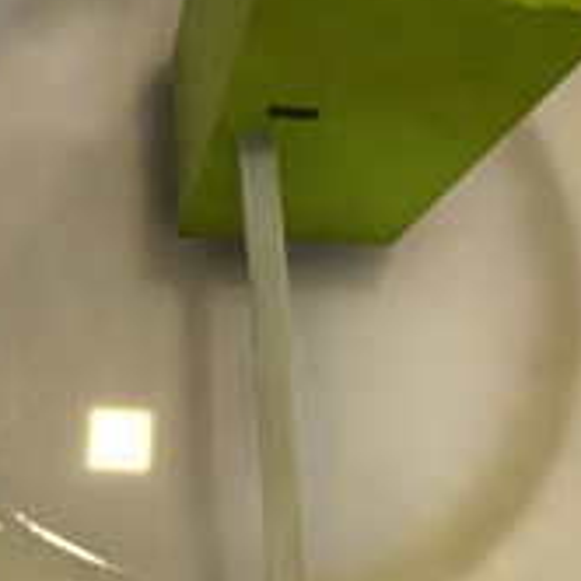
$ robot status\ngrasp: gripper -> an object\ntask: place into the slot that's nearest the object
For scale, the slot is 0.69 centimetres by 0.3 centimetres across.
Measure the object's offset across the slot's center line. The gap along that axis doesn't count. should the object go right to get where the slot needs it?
yes

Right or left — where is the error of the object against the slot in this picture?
Left

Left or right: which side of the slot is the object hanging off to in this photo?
left

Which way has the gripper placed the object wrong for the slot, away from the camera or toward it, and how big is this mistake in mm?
Away from the camera, 3.4 mm.

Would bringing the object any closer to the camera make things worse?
No
